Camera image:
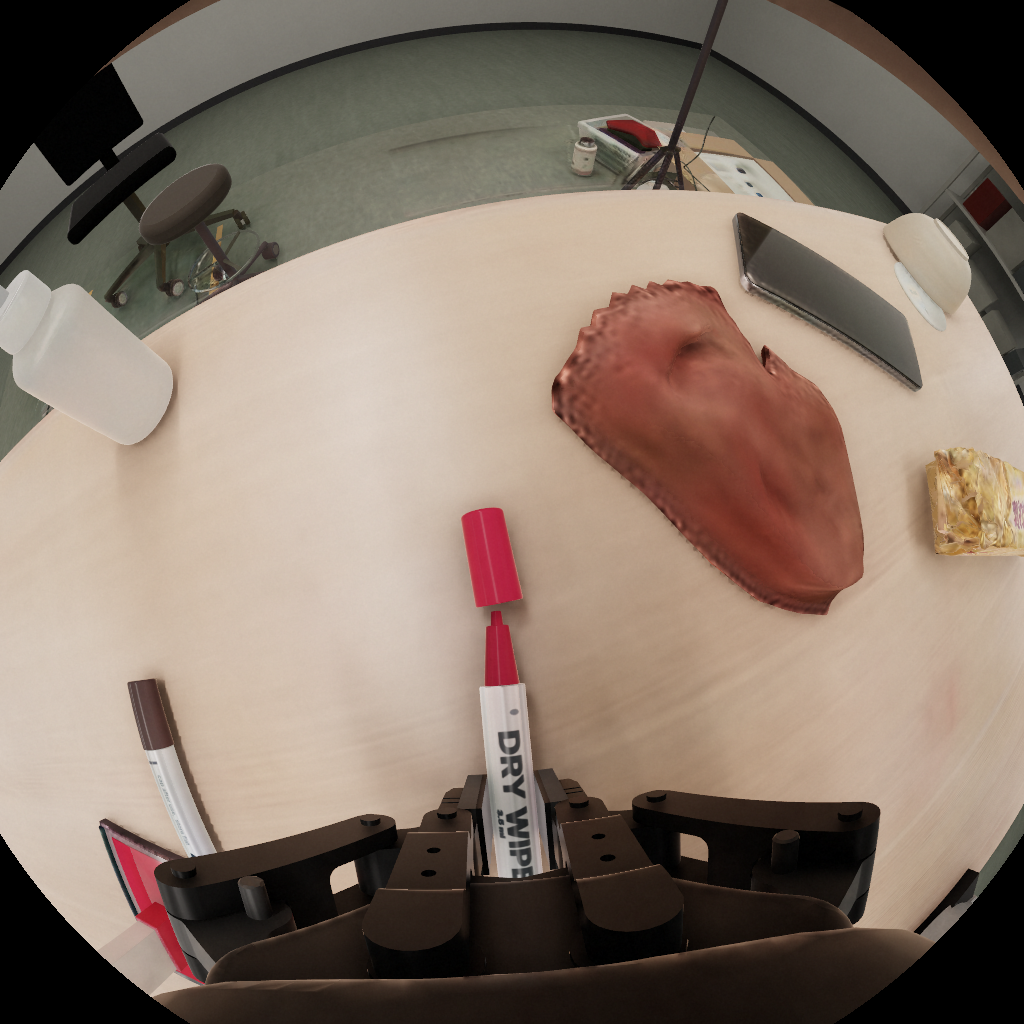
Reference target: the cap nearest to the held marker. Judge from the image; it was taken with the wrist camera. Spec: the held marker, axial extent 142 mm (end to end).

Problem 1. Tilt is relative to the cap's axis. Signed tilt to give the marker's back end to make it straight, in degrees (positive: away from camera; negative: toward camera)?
+10°
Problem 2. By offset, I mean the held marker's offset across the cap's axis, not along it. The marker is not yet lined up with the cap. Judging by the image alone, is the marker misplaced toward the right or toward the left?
Toward the left
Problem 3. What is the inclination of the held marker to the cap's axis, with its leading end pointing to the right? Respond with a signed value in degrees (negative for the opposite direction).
+7
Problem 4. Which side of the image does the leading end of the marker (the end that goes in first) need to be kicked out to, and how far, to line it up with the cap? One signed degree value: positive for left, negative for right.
7°
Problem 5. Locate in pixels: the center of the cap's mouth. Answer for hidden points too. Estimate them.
(499, 603)
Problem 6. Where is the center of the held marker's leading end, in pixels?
(495, 611)
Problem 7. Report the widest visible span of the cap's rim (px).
41 px
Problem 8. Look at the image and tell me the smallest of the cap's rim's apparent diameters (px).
1 px
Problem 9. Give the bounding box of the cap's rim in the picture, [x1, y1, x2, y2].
[479, 599, 519, 607]
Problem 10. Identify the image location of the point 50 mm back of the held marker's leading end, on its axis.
(508, 754)
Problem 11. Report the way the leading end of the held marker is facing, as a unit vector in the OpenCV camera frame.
[-0.09, -0.93, 0.37]
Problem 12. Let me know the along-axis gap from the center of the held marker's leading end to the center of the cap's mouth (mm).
2.6 mm
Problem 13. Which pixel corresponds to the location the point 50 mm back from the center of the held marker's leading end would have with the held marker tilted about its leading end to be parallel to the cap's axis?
(524, 745)
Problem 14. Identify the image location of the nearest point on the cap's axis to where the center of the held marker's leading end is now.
(501, 610)
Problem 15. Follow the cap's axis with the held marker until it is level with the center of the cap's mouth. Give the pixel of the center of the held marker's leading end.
(494, 604)
